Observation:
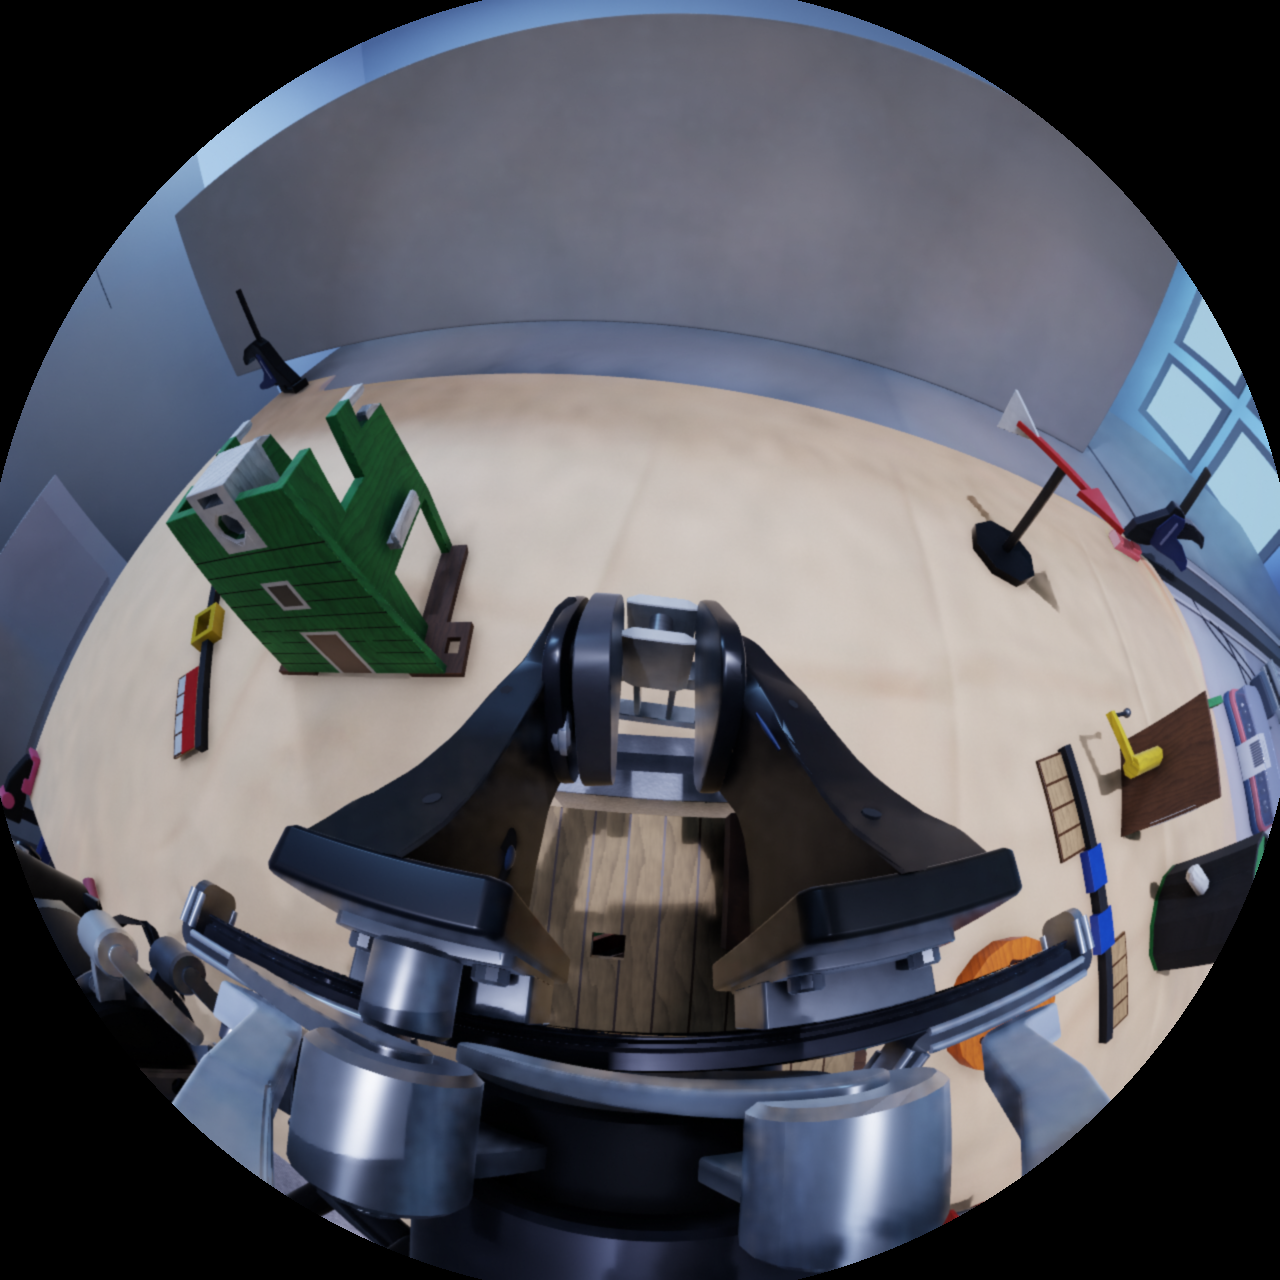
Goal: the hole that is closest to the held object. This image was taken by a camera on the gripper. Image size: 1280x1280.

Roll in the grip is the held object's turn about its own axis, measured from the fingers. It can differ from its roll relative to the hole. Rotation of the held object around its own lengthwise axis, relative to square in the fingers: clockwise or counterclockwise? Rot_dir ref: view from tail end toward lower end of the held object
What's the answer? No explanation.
Clockwise

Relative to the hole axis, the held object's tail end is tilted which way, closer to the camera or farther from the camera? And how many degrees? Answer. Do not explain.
Closer, 0.1°

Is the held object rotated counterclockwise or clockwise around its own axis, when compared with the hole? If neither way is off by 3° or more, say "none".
Clockwise

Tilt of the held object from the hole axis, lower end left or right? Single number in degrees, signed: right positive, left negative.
-0.3

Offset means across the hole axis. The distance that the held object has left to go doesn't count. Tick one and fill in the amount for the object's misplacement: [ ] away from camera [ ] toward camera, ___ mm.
Away from camera, 12 mm

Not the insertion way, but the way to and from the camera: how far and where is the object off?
12 mm too far from the camera

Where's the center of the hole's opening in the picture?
(647, 762)

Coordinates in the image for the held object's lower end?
(652, 719)

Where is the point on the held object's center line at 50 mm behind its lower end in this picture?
(658, 651)

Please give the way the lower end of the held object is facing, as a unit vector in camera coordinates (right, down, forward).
[-0.01, 0.52, 0.85]

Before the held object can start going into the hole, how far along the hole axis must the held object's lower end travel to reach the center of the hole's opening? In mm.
14 mm

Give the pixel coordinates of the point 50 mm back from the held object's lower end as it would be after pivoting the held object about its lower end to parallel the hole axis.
(657, 651)

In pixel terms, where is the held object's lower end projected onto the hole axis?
(647, 751)

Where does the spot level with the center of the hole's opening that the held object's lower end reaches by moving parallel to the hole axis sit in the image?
(651, 732)
